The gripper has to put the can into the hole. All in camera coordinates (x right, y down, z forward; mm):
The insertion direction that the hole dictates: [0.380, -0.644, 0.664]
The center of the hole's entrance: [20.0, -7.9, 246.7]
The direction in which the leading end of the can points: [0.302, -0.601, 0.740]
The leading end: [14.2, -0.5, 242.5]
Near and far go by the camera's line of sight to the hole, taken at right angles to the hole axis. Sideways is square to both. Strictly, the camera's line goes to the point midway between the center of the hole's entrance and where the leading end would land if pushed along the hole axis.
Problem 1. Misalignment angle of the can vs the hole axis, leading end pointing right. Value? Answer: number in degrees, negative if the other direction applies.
-3
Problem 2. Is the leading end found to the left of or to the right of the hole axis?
Left
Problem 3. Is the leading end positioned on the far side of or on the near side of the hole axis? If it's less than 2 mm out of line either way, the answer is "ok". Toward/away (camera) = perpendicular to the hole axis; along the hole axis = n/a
Far side
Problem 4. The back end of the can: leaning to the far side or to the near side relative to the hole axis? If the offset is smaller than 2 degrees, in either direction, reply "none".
Near side
